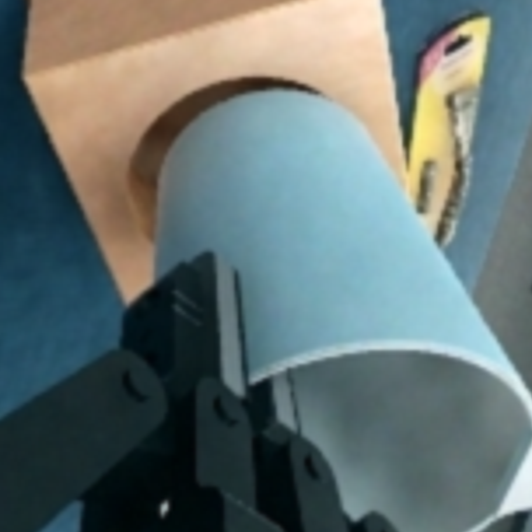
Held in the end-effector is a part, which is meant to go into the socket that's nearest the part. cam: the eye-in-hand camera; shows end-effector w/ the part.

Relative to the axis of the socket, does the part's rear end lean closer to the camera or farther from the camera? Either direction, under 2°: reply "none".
none

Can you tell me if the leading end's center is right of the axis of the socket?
Yes

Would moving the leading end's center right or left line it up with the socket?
Left

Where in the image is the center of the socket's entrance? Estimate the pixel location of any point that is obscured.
(247, 181)

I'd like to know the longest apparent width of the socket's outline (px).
238

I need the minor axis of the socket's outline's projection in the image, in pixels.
190

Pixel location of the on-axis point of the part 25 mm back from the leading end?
(282, 235)

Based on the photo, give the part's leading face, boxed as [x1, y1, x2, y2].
[159, 87, 374, 262]

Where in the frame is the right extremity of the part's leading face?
(373, 151)

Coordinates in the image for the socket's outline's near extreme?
(216, 82)

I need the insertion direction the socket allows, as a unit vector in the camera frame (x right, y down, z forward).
[-0.20, -0.54, 0.81]

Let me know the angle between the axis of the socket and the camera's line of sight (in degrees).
37

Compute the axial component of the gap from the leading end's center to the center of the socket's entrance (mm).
1.7

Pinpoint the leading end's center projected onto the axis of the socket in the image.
(248, 184)

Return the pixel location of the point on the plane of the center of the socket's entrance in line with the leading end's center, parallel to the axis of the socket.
(267, 177)
